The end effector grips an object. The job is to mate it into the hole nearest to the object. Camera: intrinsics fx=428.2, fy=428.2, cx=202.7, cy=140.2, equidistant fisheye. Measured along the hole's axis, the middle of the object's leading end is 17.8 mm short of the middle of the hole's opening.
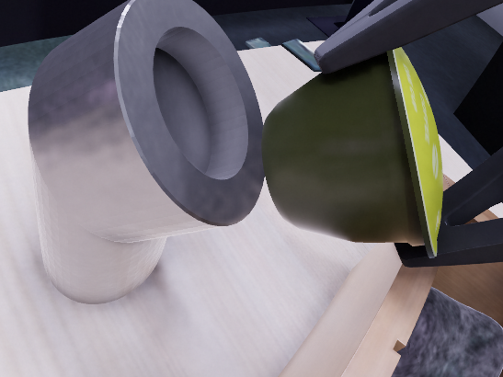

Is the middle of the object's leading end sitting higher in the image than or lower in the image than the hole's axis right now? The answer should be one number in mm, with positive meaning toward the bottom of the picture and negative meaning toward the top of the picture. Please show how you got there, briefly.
Leading end at (283,167), hole at (206,100)
Gap along the axis ≈ 17.8 mm
Pushed straight in, it lands at (224,182)
Its miss has a component of 83.9 px toward the bottom of the picture
Scale that way ≈ 3.61 px/mm
Offset = 83.9 / 3.61 = 23.2 mm
Answer: +23.2
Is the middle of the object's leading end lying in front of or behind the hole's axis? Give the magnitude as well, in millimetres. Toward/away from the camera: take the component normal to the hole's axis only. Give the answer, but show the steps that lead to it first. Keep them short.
Leading end at (283,167), hole at (206,100)
Gap along the axis ≈ 17.8 mm
Pushed straight in, it lands at (224,182)
Its miss has a component of 7.7 px toward the viewer
Scale that way ≈ 1.82 px/mm
Offset = 7.7 / 1.82 = 4.2 mm
Answer: 4.2 mm in front
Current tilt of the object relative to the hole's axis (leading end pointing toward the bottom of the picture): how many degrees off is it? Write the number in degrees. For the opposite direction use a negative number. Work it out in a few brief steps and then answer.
Leading end at (283,167)
30 mm back along its center line: (399,144)
If it were straight, that would be at (397,136)
The difference has a component of 8.4 px toward the bottom of the picture
At about 4.29 px/mm, that's 8.4 / 4.29 = 2.0 mm
Its back end leans asin(2.0 / 30) = 4° that way, so its leading end points toward the top of the picture
Answer: -4
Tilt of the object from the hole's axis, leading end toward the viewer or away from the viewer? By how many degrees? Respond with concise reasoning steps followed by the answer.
Leading end at (283,167)
30 mm back along its center line: (399,144)
If it were straight, that would be at (397,136)
The difference has a component of 0.3 px away from the viewer
At about 0.74 px/mm, that's 0.3 / 0.74 = 0.4 mm
Its back end leans asin(0.4 / 30) = 1° that way, so its leading end points toward the viewer
Answer: 1° toward
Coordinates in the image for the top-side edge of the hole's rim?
(183,26)
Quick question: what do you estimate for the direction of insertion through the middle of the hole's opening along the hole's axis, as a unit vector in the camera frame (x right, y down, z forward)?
[-0.81, 0.26, 0.53]
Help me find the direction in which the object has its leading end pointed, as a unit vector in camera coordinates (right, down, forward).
[-0.83, 0.20, 0.51]
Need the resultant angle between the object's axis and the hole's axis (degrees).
4
